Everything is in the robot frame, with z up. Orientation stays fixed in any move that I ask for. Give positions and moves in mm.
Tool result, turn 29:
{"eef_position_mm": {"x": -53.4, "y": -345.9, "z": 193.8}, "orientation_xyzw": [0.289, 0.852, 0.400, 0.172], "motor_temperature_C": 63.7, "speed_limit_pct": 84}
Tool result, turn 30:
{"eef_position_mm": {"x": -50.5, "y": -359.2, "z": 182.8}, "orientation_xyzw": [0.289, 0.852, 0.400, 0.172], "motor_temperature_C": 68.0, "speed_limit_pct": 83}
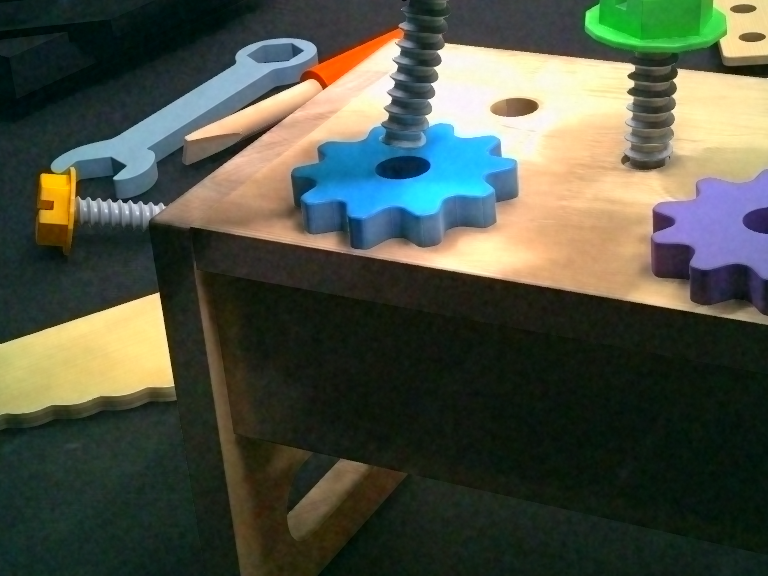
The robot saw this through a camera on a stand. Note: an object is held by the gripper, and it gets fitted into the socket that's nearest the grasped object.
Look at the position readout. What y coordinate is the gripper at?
-359.2

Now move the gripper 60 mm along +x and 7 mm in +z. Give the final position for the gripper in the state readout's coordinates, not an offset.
{"x": 9.5, "y": -359.2, "z": 189.8}

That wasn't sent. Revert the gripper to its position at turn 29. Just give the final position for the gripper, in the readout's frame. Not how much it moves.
{"x": -53.4, "y": -345.9, "z": 193.8}
